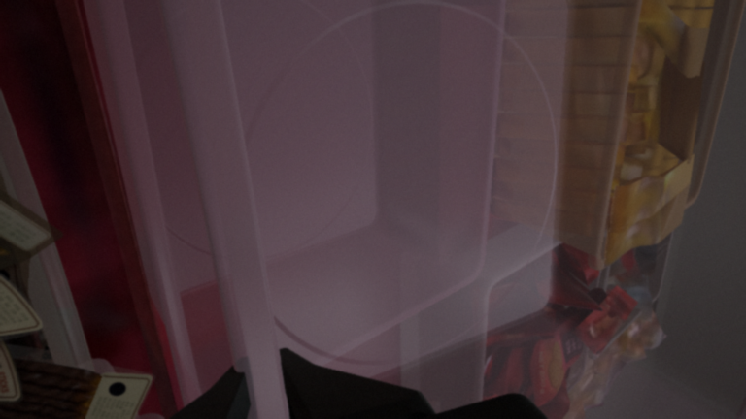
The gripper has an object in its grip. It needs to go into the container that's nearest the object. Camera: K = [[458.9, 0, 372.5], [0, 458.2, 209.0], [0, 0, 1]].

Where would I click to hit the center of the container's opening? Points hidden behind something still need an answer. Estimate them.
[368, 162]
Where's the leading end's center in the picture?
[422, 198]
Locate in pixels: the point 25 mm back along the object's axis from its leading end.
[444, 208]
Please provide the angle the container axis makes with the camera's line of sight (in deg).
42
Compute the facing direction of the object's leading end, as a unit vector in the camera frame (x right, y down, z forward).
[-0.45, -0.26, 0.85]
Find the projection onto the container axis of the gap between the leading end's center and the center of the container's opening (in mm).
43.5
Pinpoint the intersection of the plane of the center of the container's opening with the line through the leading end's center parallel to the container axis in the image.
[379, 184]
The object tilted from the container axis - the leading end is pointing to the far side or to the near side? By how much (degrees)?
14 deg to the far side
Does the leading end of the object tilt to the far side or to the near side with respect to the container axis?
far side
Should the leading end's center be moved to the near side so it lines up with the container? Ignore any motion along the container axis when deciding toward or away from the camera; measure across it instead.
yes
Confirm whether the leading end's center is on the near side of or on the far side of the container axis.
far side
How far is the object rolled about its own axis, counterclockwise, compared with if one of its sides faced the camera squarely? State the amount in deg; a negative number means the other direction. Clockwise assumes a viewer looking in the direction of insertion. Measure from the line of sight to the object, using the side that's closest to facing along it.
31
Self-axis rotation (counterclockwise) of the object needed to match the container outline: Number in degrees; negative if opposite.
-1
